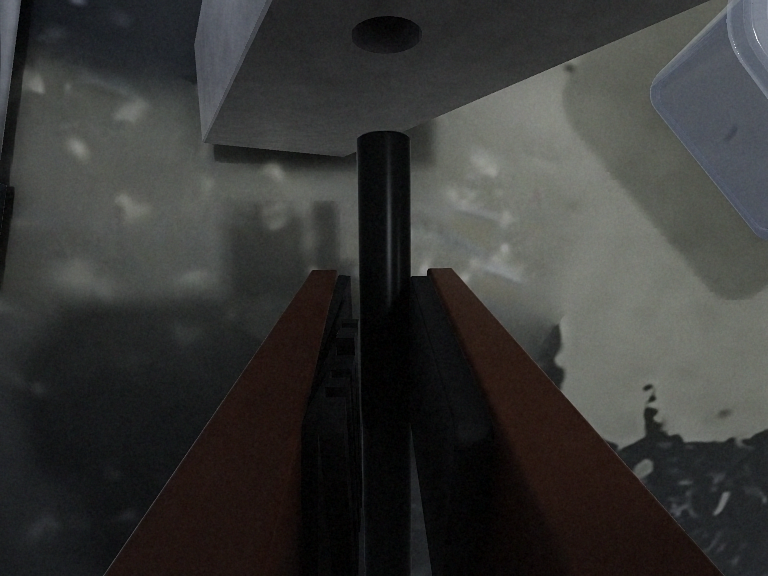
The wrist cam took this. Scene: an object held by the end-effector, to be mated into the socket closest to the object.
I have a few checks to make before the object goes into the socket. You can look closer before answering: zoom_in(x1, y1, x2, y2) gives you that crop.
zoom_in(190, 0, 560, 370)
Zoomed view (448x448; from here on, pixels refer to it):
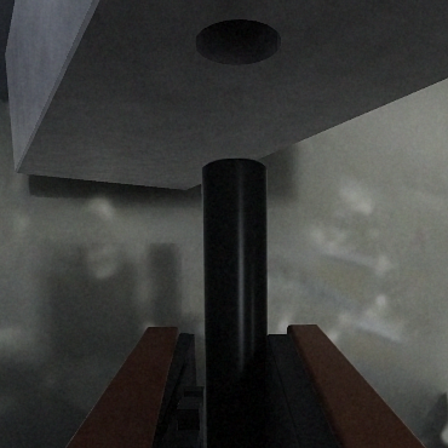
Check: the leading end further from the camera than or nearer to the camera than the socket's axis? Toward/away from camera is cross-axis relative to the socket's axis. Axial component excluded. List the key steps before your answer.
Leading end at (234, 166), socket at (237, 44)
Gap along the axis ≈ 12.4 mm
Pushed straight in, it lands at (232, 67)
Its miss has a component of 23.2 px further from the camera
Scale that way ≈ 3.93 px/mm
Offset = 23.2 / 3.93 = 5.9 mm
Final answer: Further
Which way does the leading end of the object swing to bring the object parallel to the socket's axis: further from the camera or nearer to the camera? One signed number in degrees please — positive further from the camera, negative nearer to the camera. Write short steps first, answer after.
If it were straight, the object would be seen about 76° from end-on
It's seen about 75° from end-on
Its back end leans 76 - 75 = 1° nearer to the camera, so its leading end points further from the camera
Final answer: -1
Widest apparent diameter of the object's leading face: 66 px
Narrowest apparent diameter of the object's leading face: 19 px
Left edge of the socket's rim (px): (194, 45)
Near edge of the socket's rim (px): (237, 19)
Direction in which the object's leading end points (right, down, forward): [-0.01, -0.99, -0.12]
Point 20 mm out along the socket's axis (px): (240, 217)
